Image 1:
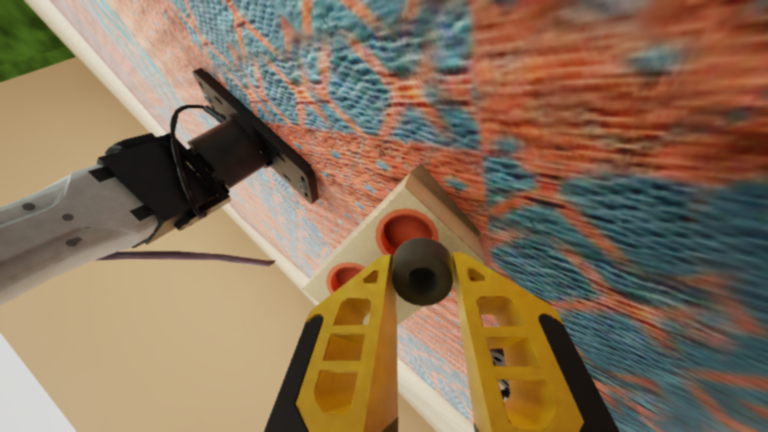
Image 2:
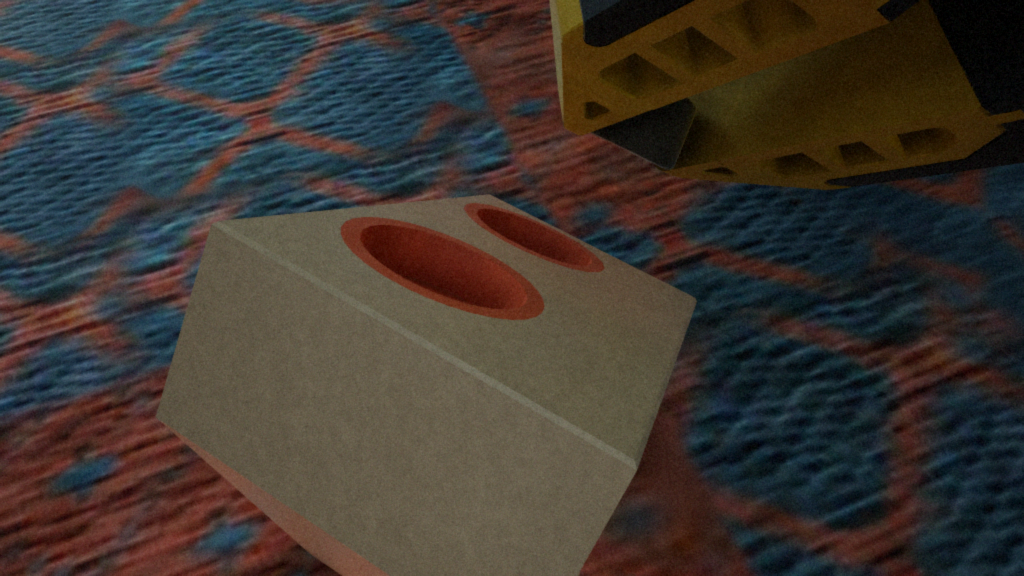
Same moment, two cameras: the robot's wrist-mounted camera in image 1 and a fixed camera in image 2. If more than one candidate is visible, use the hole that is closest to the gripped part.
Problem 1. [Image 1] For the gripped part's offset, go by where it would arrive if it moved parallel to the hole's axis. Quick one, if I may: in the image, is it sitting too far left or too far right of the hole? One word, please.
right

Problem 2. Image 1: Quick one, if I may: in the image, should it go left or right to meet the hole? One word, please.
left

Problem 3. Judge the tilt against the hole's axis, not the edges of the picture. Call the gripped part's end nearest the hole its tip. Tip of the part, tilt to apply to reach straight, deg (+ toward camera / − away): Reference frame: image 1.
2°

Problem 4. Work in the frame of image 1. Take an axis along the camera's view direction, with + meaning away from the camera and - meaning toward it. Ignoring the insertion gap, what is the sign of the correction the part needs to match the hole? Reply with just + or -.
+

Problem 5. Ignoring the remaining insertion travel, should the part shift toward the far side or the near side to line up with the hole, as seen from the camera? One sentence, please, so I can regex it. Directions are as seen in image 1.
It should shift toward the far side.

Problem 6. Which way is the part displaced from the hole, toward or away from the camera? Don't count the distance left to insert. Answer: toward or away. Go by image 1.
toward

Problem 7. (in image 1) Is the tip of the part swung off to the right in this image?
No.

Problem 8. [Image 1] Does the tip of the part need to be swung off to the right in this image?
Yes.

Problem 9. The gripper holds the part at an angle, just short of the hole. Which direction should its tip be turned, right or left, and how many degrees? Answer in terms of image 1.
Right, 3 degrees
